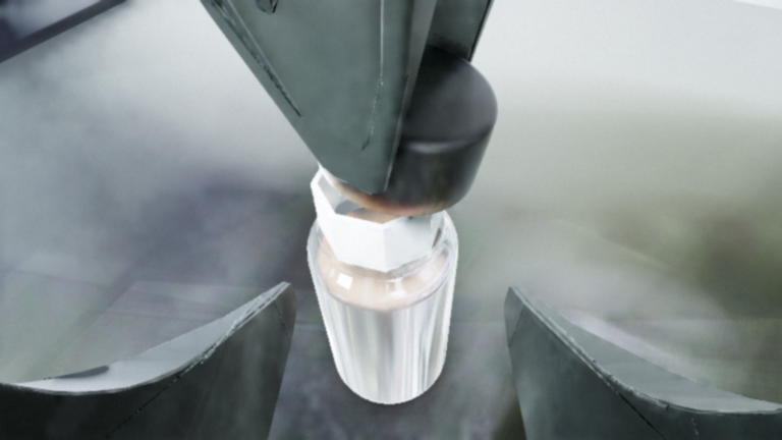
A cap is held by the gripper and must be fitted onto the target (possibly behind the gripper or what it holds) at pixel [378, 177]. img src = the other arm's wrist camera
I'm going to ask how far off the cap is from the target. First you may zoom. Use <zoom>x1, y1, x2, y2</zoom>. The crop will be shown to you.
<zoom>300, 20, 570, 290</zoom>
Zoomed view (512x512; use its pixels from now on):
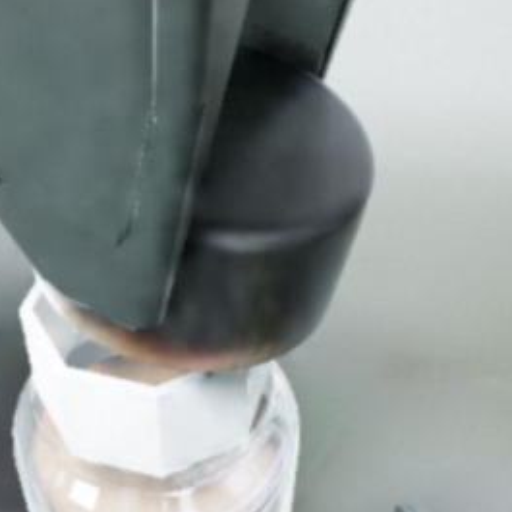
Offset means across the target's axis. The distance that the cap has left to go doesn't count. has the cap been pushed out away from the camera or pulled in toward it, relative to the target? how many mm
pushed out away from the camera, 2.2 mm
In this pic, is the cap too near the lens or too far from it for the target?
Too far
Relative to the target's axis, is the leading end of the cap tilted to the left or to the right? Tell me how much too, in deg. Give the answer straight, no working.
Left, 10°
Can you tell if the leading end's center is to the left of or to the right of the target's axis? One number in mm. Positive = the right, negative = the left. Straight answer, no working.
+4.4
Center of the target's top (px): (149, 298)
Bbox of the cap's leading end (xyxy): [29, 162, 331, 373]
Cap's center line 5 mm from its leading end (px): (190, 225)
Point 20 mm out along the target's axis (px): (141, 162)
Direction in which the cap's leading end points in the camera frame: [-0.15, 0.64, 0.75]
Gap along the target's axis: 4.5 mm
